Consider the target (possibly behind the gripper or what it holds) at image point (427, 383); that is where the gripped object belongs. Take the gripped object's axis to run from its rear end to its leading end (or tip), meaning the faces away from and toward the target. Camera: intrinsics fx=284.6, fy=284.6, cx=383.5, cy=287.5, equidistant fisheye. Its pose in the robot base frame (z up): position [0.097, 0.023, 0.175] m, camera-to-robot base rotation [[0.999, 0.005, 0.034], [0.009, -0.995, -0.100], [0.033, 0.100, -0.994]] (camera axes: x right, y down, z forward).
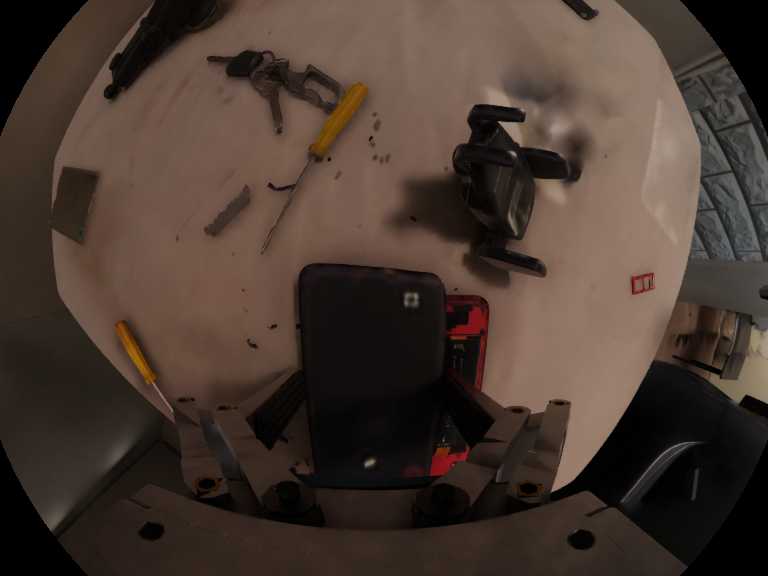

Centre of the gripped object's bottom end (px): (371, 405)

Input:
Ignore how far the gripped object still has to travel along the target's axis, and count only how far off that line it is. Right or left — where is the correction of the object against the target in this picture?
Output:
Right
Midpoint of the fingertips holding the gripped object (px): (372, 382)
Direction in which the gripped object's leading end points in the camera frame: [-0.02, -0.10, 0.99]
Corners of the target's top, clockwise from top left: (368, 299), (487, 299), (471, 445), (369, 451)

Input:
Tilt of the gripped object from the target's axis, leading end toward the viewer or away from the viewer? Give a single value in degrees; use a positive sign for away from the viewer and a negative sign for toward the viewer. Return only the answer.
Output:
0
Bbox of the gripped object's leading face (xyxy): [298, 263, 448, 495]
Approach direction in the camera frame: [-0.03, -0.10, 0.99]

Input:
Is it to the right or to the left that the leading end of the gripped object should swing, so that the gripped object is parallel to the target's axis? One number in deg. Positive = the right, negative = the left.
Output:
-1

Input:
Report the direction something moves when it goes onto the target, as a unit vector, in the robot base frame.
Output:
[0.00, 0.00, -1.00]
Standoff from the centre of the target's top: 10.5 mm
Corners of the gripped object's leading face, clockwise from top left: (298, 263), (448, 266), (427, 495), (316, 493)
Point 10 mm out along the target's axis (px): (429, 390)
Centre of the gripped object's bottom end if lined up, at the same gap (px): (430, 390)

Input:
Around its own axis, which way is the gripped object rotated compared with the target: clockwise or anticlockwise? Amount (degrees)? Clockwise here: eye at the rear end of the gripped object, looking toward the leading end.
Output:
Clockwise, 1 degree

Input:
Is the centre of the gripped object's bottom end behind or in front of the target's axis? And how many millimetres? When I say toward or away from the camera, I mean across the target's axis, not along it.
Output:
Behind, 2.5 mm

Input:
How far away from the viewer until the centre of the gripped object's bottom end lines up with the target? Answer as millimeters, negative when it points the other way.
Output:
-2.5

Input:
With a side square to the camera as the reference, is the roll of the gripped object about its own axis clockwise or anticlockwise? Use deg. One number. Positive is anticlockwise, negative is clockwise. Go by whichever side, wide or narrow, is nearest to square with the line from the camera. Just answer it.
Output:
1
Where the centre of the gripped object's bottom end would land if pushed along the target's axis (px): (371, 397)
